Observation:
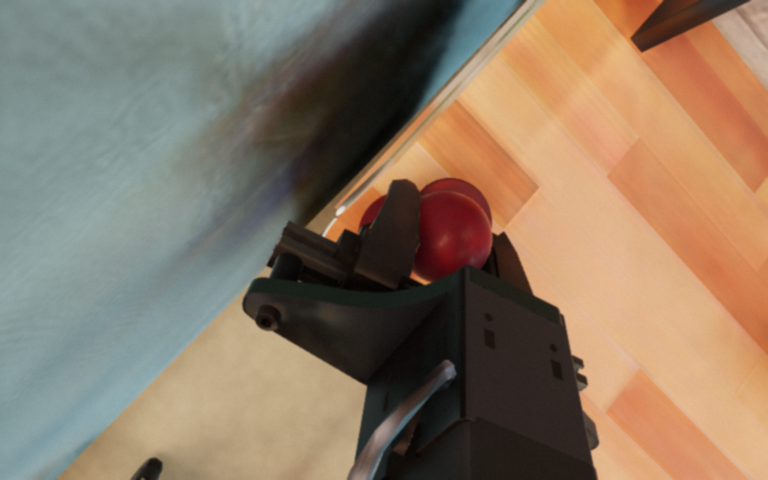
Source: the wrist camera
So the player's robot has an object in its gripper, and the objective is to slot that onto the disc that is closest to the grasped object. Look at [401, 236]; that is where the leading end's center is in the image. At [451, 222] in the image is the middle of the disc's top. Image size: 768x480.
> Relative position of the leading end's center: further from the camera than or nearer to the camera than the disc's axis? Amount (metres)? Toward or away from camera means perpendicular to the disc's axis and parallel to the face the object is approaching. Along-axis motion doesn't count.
0.0235 m nearer

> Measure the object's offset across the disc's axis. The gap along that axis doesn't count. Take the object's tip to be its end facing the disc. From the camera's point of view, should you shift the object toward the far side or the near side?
The far side

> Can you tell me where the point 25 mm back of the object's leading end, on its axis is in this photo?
[418, 237]

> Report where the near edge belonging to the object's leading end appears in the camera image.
[357, 236]

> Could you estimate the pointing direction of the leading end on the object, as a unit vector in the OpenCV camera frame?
[-0.23, -0.02, 0.97]

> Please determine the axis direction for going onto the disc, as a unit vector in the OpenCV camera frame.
[-0.23, -0.02, 0.97]

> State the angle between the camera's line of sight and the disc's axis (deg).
21

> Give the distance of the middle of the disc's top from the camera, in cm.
23.2 cm

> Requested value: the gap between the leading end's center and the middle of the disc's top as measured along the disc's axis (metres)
0.0009

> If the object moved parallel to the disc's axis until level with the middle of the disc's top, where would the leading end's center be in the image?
[400, 236]

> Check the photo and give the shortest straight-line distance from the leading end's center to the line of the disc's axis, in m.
0.0243
